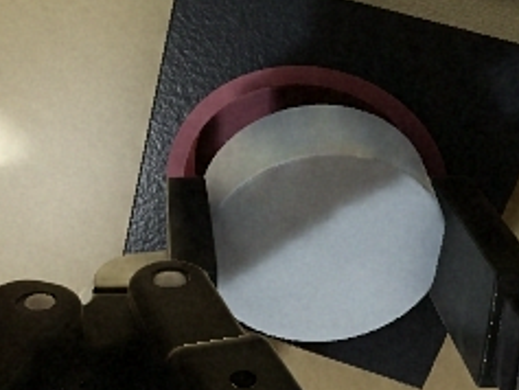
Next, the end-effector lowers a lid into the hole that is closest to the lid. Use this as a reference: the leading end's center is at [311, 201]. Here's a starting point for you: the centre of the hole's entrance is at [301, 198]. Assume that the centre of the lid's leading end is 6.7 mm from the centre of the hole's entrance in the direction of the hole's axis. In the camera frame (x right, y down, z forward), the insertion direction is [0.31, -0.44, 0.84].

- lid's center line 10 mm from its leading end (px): [318, 233]
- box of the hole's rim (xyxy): [183, 84, 429, 299]
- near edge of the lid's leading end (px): [342, 105]
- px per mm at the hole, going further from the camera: 4.2
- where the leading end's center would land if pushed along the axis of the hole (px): [315, 186]
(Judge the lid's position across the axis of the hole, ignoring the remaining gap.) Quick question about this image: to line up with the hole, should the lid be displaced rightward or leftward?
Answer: It should be displaced leftward.
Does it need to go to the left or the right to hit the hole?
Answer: left
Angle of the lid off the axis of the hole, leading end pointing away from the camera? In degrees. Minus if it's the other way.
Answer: -4
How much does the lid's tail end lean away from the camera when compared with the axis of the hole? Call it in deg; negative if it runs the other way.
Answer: 4
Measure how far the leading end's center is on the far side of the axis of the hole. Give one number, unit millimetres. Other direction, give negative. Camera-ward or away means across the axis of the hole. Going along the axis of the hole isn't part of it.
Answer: -3.6
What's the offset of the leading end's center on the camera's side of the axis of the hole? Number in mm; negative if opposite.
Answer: 3.6
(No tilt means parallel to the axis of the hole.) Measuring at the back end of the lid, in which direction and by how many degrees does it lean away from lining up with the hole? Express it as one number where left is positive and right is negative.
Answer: -16°
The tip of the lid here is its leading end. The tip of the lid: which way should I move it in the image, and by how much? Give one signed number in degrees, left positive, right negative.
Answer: -16°
